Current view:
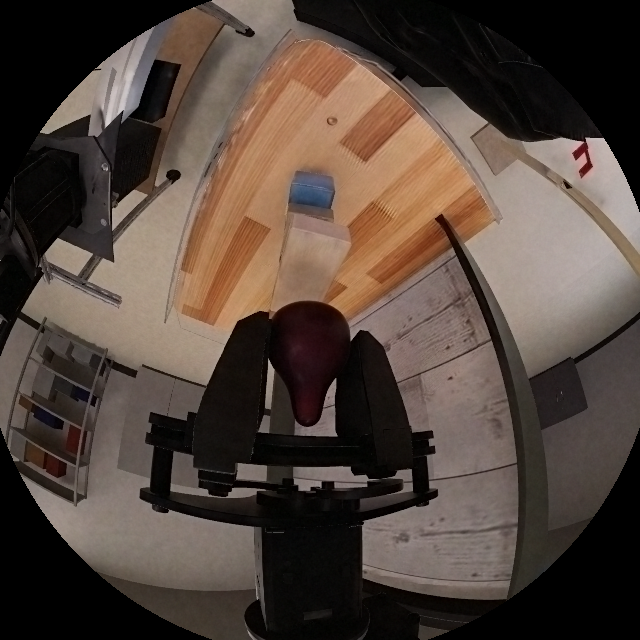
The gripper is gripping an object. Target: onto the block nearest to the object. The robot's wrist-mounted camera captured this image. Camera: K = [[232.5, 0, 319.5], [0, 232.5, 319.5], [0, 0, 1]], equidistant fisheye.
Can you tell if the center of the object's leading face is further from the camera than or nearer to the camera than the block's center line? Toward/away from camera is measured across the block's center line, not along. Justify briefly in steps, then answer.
Leading end at x=308, y=317, block at x=304, y=282
Gap along the axis ≈ 29.5 mm
Pushed straight on, it lands at x=311, y=268
Its miss has a component of 14.4 px nearer to the camera
Scale that way ≈ 1.41 px/mm
Offset = 14.4 / 1.41 = 10.2 mm
Answer: Nearer
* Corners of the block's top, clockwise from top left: x=290, y=228, x=353, y=245, x=314, y=320, x=269, y=311
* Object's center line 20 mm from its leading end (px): x=308, y=362
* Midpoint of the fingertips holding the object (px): x=309, y=337
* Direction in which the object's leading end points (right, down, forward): [-0.01, -0.83, 0.56]
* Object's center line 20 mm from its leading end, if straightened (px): x=307, y=362
